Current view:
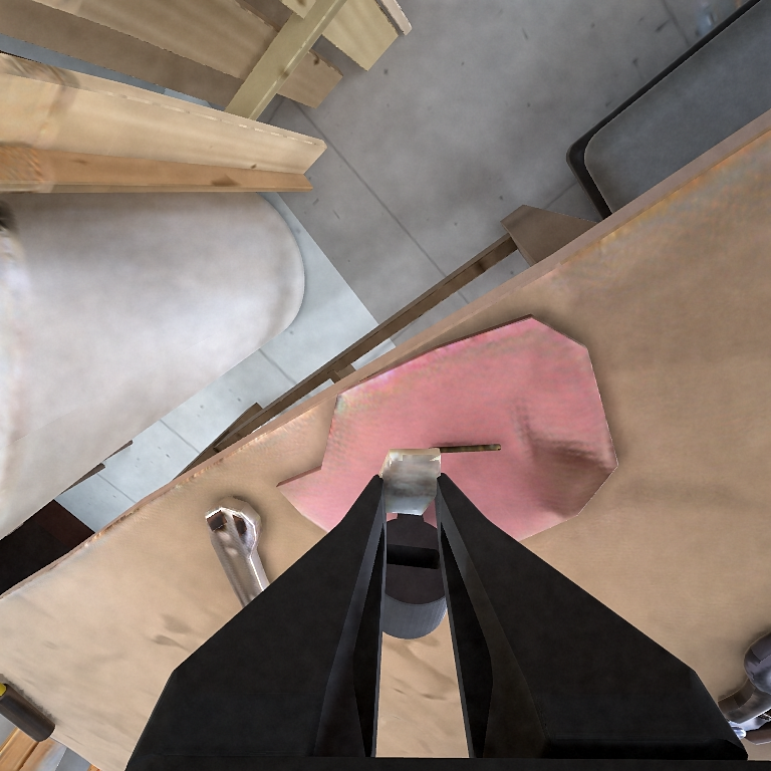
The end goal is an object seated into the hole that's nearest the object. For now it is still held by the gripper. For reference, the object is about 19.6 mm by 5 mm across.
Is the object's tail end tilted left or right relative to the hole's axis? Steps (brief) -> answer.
Leading end at (402, 509)
20 mm back along its center line: (413, 466)
If it were straight, that would be at (411, 463)
The difference has a component of 2.4 px right
At about 3.36 px/mm, that's 2.4 / 3.36 = 0.7 mm
Its tail end leans asin(0.7 / 20) = 2° that way, so its leading end points left
Final answer: Right

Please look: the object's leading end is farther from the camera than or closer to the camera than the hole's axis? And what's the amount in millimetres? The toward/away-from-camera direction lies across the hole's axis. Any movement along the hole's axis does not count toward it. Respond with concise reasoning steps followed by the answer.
Leading end at (402, 509), hole at (411, 556)
Gap along the axis ≈ 33.2 mm
Pushed straight in, it lands at (390, 571)
Its miss has a component of 20.2 px closer to the camera
Scale that way ≈ 2.36 px/mm
Offset = 20.2 / 2.36 = 8.6 mm
Final answer: Closer, 8.6 mm

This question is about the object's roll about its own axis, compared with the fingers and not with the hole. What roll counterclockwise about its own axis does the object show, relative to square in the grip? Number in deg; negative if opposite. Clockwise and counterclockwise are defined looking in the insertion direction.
+1

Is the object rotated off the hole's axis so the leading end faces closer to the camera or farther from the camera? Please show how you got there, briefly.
If it were straight, the object would be seen about 42° from end-on
It's seen about 39° from end-on
Its tail end leans 42 - 39 = 3° closer to the camera, so its leading end points farther from the camera
Final answer: Farther

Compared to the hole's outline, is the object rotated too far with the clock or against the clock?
against

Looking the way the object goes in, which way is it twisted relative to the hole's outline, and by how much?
Counterclockwise, 4°

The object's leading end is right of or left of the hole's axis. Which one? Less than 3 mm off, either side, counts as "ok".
Left
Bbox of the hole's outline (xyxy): [381, 543, 441, 570]
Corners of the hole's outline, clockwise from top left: (382, 543), (439, 549), (441, 570), (381, 563)
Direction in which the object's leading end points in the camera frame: [-0.13, 0.83, 0.55]
